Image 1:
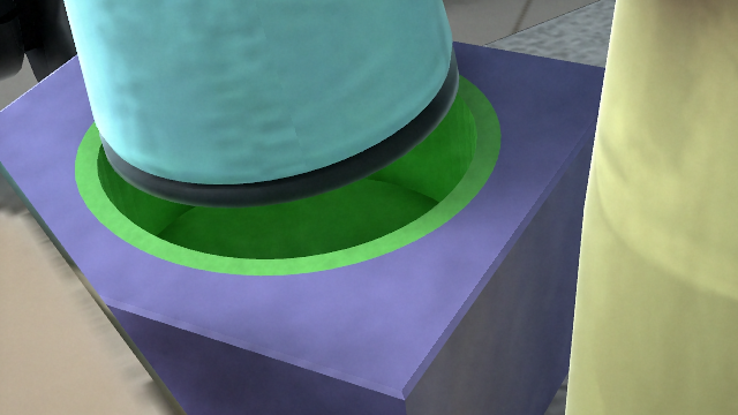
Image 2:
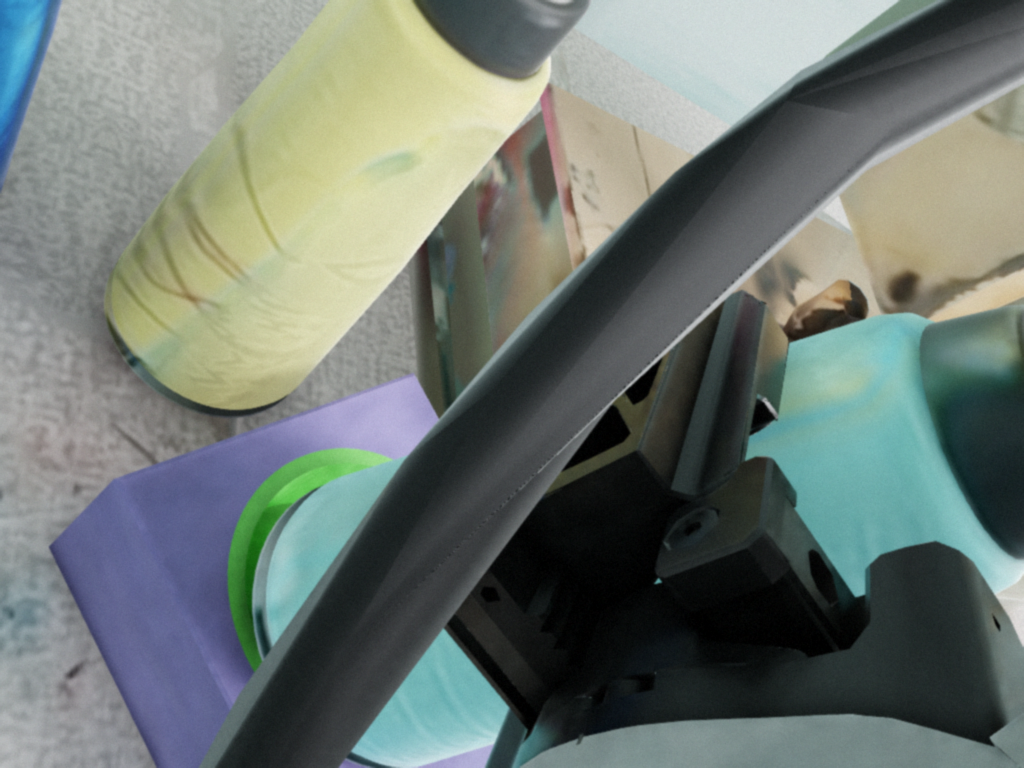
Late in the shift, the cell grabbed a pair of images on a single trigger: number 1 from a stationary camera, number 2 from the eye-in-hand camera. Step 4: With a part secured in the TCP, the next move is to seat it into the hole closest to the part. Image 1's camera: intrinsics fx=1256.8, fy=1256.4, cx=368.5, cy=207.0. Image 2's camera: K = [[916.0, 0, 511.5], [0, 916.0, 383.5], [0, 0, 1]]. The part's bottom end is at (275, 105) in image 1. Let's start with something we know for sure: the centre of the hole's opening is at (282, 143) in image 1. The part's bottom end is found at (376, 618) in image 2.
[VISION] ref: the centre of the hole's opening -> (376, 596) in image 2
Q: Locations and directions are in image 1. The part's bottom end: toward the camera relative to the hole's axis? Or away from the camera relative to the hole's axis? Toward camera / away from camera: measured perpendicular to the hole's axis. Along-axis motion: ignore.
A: away
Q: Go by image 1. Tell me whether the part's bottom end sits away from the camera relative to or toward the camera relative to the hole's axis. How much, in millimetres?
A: away, 8 mm
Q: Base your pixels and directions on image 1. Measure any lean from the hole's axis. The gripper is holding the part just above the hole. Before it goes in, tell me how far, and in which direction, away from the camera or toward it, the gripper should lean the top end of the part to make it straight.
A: 2 degrees, toward the camera
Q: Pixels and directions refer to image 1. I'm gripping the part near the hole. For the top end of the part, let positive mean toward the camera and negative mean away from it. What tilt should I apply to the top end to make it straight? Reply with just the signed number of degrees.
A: 2
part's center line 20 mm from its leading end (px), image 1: (249, 14)
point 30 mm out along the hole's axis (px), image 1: (259, 3)
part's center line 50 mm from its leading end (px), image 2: (513, 578)
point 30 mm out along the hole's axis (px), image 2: (441, 562)
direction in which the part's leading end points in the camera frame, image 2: [-0.70, 0.34, 0.63]
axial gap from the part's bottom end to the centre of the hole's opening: 4 mm
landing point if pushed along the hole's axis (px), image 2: (367, 622)
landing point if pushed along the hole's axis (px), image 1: (278, 122)
